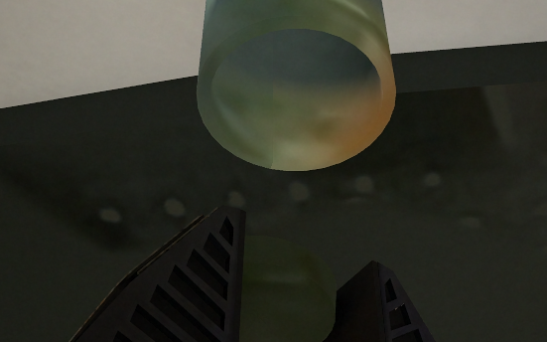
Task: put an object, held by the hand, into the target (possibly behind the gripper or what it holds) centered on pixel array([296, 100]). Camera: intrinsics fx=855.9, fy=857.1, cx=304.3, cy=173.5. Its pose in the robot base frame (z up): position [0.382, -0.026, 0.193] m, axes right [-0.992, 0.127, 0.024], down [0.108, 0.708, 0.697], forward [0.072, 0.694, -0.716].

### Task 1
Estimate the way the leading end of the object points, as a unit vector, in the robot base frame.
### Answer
[-0.08, 0.03, -1.00]
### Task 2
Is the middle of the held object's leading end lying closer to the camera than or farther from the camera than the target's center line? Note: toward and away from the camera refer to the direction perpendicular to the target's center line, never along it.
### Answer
farther
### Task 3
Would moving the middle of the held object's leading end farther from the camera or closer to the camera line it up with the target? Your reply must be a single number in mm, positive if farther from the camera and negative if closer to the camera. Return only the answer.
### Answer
-15.1
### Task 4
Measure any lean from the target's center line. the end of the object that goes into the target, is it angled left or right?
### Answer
right
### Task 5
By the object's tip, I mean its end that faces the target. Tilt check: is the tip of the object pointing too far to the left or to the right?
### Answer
right
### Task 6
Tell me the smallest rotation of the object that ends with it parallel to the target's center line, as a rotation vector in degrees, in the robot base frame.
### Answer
[-2, -5, 0]
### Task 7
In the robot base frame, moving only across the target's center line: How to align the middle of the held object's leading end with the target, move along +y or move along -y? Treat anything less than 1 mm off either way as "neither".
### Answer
-y
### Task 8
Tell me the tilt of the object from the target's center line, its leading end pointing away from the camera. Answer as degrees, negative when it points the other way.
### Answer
1
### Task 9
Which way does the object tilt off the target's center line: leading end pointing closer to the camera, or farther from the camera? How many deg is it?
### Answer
farther, 1°
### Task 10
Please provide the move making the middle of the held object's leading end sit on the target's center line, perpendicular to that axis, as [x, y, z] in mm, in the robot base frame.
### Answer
[-8.5, -14.0, 0.0]
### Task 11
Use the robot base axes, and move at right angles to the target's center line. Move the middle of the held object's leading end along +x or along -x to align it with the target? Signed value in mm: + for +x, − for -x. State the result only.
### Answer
-8.5
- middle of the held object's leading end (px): [262, 284]
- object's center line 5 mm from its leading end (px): [259, 307]
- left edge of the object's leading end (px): [189, 280]
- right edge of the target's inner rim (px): [383, 100]
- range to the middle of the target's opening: 16.3 cm
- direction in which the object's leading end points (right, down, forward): [0.06, -0.68, 0.73]
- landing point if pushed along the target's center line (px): [264, 158]
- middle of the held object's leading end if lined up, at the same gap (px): [300, 226]
